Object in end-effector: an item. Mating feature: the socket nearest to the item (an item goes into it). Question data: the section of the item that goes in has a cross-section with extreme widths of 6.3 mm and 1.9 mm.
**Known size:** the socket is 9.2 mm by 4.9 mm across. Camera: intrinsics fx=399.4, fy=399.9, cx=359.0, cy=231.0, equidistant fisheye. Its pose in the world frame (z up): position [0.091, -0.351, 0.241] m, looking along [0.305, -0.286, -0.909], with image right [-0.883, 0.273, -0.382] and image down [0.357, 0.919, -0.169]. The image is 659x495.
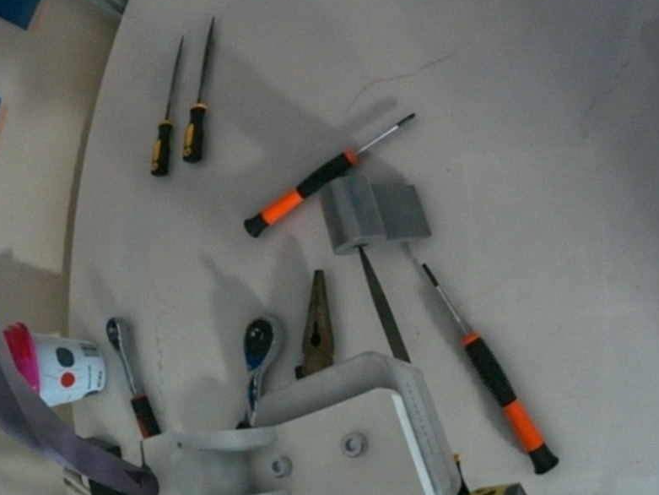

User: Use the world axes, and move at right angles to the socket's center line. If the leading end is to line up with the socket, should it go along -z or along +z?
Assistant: -z

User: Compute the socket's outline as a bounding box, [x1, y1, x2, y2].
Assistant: [351, 243, 369, 248]

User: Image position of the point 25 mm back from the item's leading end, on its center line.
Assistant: (375, 289)

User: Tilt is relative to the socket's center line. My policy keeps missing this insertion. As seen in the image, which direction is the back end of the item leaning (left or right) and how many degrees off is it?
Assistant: Right, 4 degrees

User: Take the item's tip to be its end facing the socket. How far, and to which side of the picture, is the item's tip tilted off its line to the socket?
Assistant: 4° to the left

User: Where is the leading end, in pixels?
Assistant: (360, 247)

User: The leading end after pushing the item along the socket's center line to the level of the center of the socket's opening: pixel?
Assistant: (358, 243)

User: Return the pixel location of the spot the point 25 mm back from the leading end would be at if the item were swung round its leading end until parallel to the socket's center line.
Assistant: (373, 292)

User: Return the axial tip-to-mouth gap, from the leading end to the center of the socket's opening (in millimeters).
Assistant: 2.3 mm

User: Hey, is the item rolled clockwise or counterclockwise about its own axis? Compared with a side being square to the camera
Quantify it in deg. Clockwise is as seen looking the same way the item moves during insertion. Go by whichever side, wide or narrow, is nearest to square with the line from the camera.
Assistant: Can't tell exactly from this view: somewhere between 51 degrees clockwise and 12 degrees clockwise. I'd look again from closer, or from another side.

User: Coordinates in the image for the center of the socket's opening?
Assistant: (360, 245)

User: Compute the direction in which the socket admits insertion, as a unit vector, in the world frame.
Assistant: [0.00, -1.00, 0.00]

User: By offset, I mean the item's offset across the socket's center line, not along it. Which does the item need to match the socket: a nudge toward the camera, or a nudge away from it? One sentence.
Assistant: It needs a nudge away from the camera.

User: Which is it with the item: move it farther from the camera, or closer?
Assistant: Move it farther from the camera, 5.6 mm.

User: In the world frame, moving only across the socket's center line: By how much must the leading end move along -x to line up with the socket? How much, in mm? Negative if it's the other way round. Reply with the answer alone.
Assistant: -1.5

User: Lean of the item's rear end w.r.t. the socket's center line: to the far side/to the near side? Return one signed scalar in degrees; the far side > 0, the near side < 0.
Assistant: -9

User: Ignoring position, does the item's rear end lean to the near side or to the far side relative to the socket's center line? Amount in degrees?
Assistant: Near side, 9 degrees

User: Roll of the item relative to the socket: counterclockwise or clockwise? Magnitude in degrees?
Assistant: Hard to tell from this view: probably between 19 degrees clockwise and 21 degrees counterclockwise. I'd look again from closer, or from another side.

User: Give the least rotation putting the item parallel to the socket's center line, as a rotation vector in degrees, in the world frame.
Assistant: [-7, 0, -7]

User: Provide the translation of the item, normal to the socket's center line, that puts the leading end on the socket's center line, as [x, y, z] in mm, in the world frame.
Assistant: [1.5, 0.0, -5.4]
